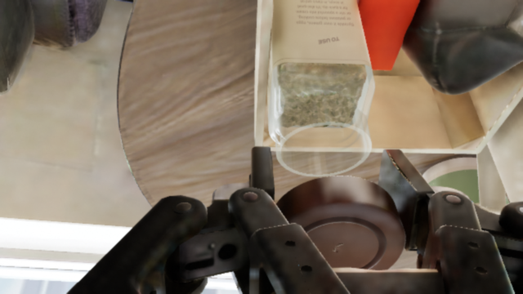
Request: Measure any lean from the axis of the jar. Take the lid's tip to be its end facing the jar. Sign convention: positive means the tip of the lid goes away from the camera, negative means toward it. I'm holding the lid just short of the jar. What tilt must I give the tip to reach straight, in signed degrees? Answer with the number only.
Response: -16
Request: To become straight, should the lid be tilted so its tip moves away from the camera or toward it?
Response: It should be tilted so its tip moves toward the camera.
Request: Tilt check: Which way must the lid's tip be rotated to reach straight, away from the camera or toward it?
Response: The tip must be rotated 16° toward the camera.
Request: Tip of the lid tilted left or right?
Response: Left
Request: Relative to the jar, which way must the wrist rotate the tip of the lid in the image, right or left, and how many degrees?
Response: Right, 3 degrees
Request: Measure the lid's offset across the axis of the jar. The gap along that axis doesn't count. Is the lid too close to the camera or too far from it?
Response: Too close
